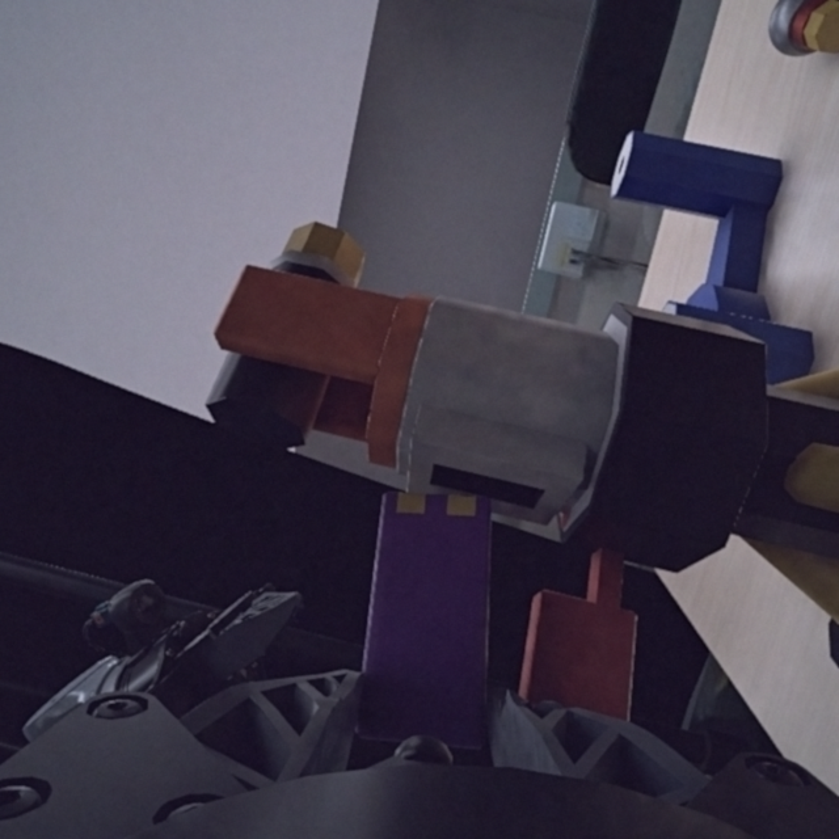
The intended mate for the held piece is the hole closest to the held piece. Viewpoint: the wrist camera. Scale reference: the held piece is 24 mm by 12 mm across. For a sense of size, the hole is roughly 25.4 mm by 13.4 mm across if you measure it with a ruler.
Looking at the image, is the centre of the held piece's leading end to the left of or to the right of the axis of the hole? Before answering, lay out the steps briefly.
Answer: Leading end at [438, 502], hole at [485, 487]
Gap along the axis ≈ 5.2 mm
Pushed straight in, it lands at [443, 481]
Its miss has a component of 42.0 px to the left
Scale that way ≈ 4.38 px/mm
Offset = 42.0 / 4.38 = 9.6 mm
So: Left

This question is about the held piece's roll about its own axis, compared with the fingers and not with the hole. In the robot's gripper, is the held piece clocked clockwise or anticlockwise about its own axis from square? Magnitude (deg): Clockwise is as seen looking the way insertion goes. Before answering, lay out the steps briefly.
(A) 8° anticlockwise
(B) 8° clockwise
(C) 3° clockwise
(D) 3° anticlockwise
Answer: Across its leading end, its midline runs from [386, 499] to [491, 504]
Square in the fingers, that would run from [386, 497] to [491, 507]
So it's rolled about 8° anticlockwise
So: A

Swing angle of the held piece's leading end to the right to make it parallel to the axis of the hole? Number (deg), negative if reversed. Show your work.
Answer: Leading end at [438, 502]
30 mm back along its center line: [428, 639]
If it were straight, that would be at [407, 636]
The difference has a component of 21.9 px to the right
At about 4.87 px/mm, that's 21.9 / 4.87 = 4.5 mm
Its back end leans asin(4.5 / 30) = 9° that way, so its leading end points to the left
So: 9

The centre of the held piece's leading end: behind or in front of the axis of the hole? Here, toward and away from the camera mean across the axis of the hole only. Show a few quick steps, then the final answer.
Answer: Leading end at [438, 502], hole at [485, 487]
Gap along the axis ≈ 5.2 mm
Pushed straight in, it lands at [443, 481]
Its miss has a component of 3.7 px away from the viewer
Scale that way ≈ 1.62 px/mm
Offset = 3.7 / 1.62 = 2.3 mm
So: Behind

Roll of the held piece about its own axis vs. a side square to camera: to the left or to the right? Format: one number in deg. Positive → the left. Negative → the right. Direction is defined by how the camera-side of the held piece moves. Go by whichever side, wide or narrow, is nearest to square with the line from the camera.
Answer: 5

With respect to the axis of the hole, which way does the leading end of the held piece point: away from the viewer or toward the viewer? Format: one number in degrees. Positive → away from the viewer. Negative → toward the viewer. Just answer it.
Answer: 1

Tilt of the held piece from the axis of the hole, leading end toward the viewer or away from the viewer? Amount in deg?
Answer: Away, 1°

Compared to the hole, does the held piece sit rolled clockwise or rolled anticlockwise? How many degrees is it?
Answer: Anticlockwise, 8°

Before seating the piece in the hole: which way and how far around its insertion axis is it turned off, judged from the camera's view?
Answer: counterclockwise 8°

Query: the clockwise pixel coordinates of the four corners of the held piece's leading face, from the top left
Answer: [383, 489], [492, 494], [491, 513], [390, 508]

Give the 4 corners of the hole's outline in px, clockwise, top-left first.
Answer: [432, 462], [546, 489], [533, 509], [429, 484]

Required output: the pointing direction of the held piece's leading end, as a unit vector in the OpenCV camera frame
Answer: [0.08, -0.88, 0.47]

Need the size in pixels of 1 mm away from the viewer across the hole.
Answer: 1.6

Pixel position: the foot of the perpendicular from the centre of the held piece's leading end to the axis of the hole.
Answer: [481, 508]

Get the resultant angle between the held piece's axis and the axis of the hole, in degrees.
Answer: 9°
